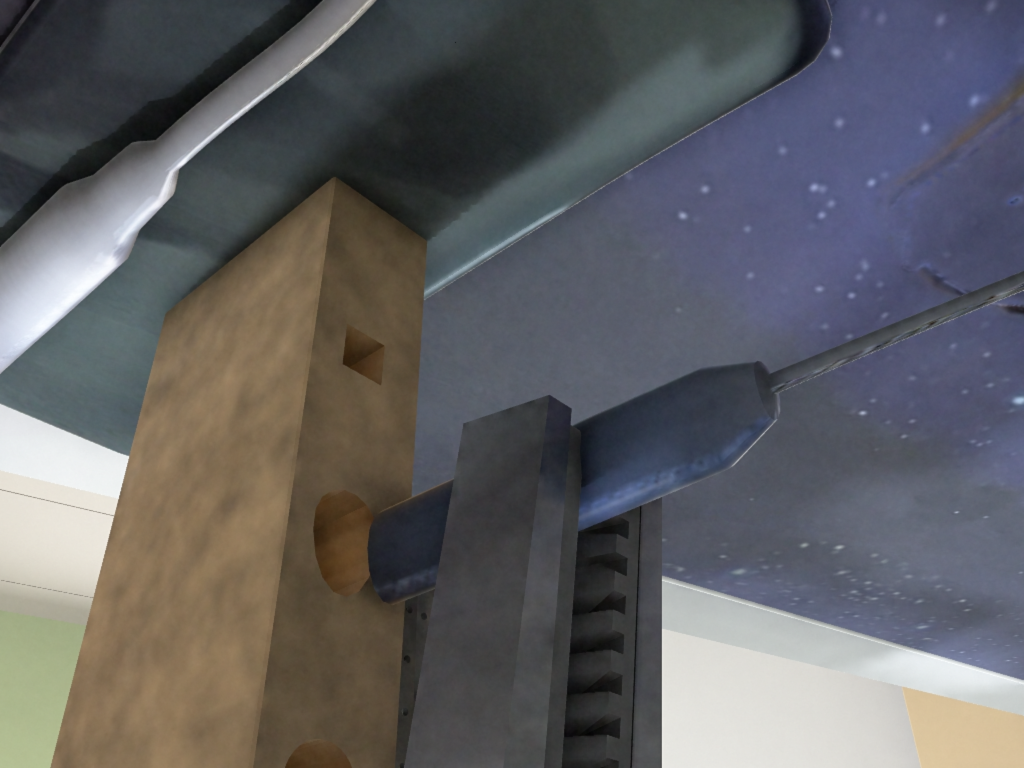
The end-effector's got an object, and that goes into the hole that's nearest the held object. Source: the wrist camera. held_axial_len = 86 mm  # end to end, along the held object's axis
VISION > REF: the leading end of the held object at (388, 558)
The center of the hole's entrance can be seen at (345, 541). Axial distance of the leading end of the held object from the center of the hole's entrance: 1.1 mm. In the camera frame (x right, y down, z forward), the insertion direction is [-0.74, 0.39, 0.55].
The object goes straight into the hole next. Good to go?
No. Move the object 4.0 mm toward the top of the picture and 4.6 mm nearer to the camera. Then push it straight in.

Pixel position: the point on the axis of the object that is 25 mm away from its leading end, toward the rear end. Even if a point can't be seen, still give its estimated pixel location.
(537, 495)

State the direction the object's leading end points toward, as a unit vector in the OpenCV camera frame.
[-0.73, 0.38, 0.56]

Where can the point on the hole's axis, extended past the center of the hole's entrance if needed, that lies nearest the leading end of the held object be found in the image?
(351, 538)

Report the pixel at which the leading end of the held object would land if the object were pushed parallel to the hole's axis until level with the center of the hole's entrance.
(382, 560)

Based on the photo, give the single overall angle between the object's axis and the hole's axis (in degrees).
1
